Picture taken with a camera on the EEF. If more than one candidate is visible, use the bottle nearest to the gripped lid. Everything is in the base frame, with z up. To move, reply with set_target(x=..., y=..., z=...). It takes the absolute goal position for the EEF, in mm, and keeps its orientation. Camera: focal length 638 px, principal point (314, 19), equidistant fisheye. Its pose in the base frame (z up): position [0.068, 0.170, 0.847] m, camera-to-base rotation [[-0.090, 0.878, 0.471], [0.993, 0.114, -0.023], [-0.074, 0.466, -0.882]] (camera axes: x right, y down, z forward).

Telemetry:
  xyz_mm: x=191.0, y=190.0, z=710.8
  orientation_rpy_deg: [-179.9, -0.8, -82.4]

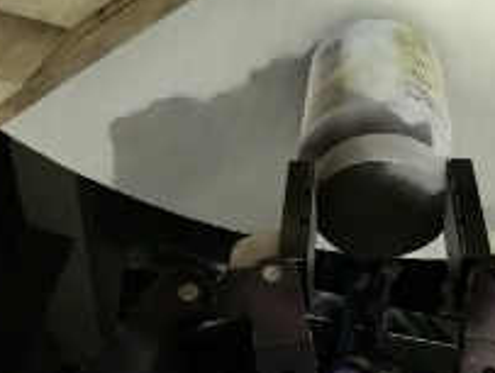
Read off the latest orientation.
[-179.9, -0.8, -82.4]
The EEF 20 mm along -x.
set_target(x=171.0, y=190.0, z=710.8)
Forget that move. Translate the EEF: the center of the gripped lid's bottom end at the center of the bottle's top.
set_target(x=213.1, y=192.0, z=705.5)
